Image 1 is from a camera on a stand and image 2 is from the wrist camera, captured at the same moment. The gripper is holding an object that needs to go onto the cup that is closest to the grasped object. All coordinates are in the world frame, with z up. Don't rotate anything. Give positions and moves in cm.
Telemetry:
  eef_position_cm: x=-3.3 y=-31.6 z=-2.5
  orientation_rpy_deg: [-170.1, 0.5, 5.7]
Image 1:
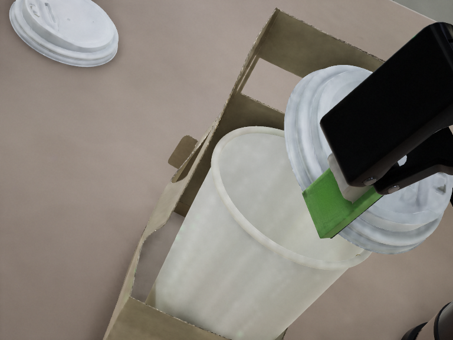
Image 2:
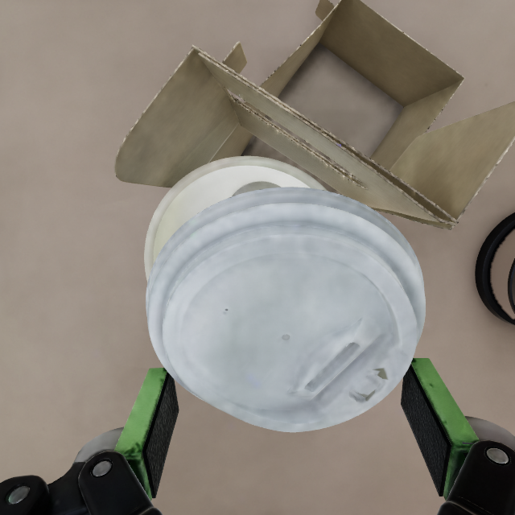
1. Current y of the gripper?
-31.6 cm
